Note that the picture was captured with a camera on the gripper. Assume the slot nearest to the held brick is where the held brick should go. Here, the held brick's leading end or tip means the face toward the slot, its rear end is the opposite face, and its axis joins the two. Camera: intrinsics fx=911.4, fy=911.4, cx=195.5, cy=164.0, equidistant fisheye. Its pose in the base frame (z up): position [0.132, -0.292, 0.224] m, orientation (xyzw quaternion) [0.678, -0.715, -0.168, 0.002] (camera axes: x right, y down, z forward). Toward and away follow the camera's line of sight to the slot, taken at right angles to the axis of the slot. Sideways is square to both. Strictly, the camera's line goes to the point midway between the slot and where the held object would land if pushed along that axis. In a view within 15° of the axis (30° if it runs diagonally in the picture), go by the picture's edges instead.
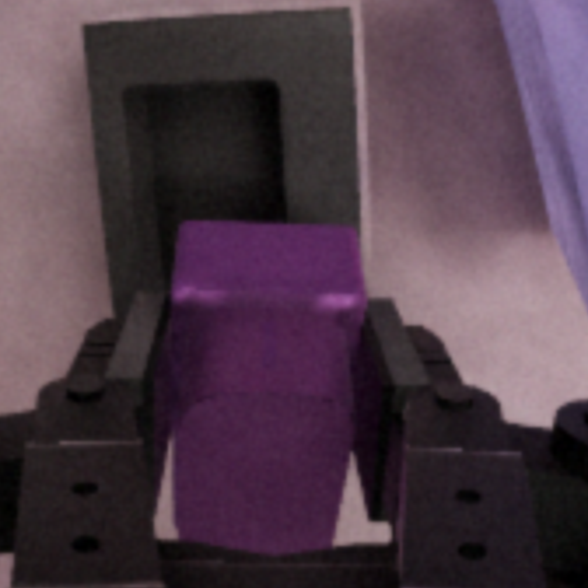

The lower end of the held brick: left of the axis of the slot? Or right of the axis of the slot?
right
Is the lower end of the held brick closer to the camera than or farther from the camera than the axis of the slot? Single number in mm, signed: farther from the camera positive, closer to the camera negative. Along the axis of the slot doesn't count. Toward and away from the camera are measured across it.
10.3
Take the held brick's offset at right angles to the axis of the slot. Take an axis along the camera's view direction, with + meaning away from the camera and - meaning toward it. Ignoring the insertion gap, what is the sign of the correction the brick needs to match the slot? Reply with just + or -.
-
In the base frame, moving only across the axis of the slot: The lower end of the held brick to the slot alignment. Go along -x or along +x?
+x
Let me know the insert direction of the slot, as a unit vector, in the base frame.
[0.00, 0.00, -1.00]
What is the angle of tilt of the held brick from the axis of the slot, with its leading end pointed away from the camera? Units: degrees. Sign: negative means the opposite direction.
-12
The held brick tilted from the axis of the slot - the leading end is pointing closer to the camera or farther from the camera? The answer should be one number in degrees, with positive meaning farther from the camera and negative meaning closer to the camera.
-12
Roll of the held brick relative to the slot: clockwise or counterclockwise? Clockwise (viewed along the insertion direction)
clockwise
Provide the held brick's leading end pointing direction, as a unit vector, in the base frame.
[0.30, 0.14, -0.94]
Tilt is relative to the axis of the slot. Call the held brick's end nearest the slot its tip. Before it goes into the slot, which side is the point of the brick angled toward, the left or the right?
It's angled toward the left.
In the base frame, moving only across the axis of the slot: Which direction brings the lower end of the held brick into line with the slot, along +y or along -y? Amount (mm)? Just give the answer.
11.6 mm +y
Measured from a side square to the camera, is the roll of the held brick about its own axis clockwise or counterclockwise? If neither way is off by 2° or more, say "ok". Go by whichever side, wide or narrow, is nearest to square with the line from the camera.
clockwise
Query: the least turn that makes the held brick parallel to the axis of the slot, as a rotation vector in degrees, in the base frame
[-8, 18, 0]
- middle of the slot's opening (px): (211, 240)
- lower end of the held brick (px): (258, 359)
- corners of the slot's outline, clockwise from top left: (121, 85), (278, 78), (295, 383), (151, 379)
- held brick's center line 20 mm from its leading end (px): (258, 440)
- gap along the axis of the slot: 17.5 mm
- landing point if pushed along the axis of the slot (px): (272, 322)
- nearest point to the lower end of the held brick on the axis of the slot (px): (190, 271)
